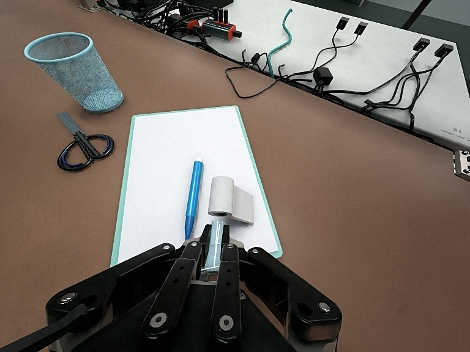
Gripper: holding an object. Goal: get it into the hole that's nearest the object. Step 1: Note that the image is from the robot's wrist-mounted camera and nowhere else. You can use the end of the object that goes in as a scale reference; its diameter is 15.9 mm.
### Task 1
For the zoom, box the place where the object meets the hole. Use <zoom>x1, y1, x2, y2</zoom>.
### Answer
<zoom>180, 180, 280, 280</zoom>
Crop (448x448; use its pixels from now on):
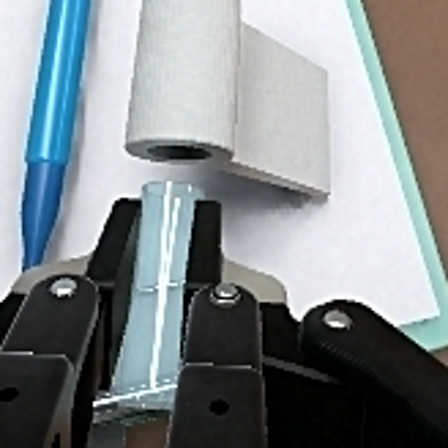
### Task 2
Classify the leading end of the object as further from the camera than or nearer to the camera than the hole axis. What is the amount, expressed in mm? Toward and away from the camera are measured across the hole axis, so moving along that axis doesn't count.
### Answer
Can't tell exactly from this view: probably between 13.0 mm nearer and 0.0 mm. A closer look or another angle would help.
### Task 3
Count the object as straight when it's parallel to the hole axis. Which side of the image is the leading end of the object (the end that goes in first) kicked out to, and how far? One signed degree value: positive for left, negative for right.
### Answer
-2°
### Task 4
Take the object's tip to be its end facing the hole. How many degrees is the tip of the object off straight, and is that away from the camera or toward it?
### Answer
5°, away from the camera
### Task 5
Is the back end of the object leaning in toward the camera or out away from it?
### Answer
toward
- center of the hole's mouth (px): [179, 153]
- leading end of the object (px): [173, 190]
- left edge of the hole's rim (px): [146, 150]
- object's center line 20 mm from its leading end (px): [163, 278]
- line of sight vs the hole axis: 78°
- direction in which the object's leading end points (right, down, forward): [0.06, -0.84, 0.54]
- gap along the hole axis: 9.9 mm
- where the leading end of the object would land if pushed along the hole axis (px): [177, 149]
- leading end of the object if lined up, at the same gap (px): [176, 192]
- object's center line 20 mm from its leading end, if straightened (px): [165, 279]
